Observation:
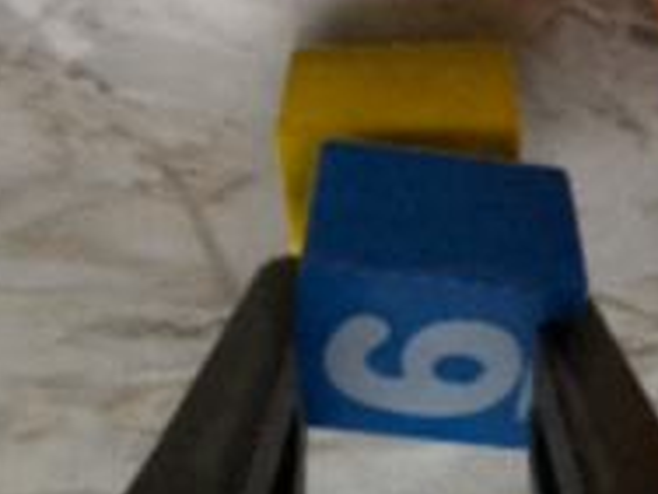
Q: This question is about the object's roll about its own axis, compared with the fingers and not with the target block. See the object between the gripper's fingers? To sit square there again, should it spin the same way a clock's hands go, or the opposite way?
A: It should spin the opposite way to a clock's hands, by 9°.
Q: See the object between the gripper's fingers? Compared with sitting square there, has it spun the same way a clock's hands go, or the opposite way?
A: It has spun the same way as a clock's hands, by 9°.
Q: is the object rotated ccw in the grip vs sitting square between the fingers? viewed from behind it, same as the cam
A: no
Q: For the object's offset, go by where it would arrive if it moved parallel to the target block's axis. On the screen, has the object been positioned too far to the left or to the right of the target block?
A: It has been positioned too far to the right.
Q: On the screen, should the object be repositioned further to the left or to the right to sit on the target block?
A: It should be repositioned further to the left.
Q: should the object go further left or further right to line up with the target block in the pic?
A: further left
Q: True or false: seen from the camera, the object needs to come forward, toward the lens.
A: False
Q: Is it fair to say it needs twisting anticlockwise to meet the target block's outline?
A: Yes
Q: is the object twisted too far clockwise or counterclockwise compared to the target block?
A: clockwise
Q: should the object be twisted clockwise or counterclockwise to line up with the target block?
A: counterclockwise
